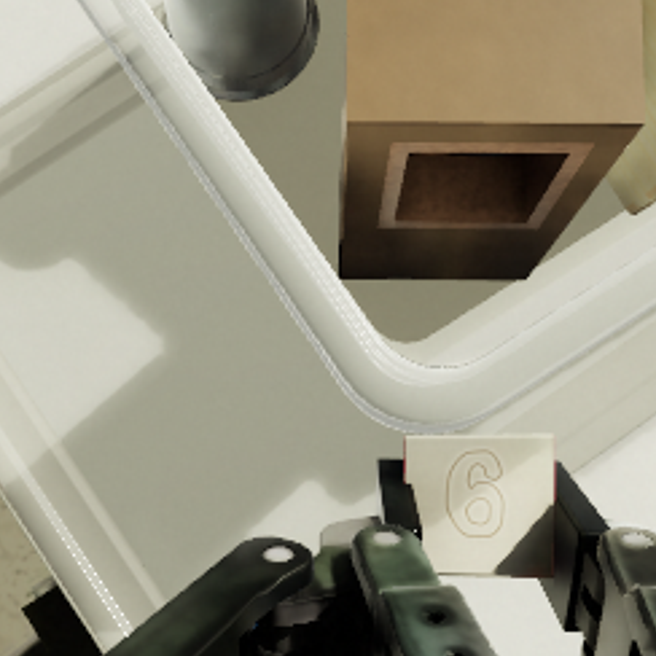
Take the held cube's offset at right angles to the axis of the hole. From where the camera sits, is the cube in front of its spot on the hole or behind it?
behind
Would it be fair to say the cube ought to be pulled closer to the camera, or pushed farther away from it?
pulled
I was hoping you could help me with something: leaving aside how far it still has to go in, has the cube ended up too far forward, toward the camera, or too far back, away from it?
back
